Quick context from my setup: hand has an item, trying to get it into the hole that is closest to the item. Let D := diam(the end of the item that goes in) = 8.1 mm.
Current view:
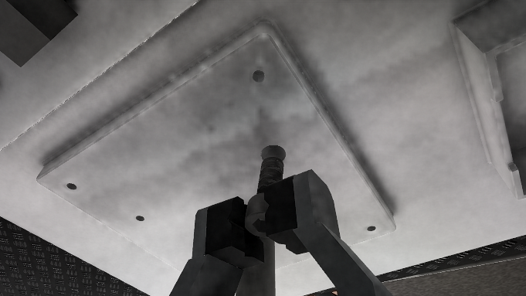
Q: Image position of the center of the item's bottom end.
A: (272, 164)
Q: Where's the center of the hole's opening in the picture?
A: (273, 154)
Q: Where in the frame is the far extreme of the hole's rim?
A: (273, 163)
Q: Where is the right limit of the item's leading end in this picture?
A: (284, 165)
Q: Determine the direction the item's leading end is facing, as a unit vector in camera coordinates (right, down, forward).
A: [0.11, -0.65, 0.75]
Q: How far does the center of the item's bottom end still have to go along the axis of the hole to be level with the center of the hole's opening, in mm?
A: 1.4 mm
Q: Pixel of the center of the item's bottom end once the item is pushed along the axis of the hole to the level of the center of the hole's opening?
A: (272, 161)
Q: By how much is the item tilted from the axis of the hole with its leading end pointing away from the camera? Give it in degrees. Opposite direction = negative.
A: 3
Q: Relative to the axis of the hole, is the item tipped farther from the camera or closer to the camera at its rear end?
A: closer
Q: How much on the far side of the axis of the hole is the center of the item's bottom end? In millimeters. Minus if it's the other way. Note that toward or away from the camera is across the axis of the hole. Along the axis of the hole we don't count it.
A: 3.5
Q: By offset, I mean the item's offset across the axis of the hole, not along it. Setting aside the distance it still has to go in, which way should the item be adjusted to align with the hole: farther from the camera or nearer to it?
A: Nearer
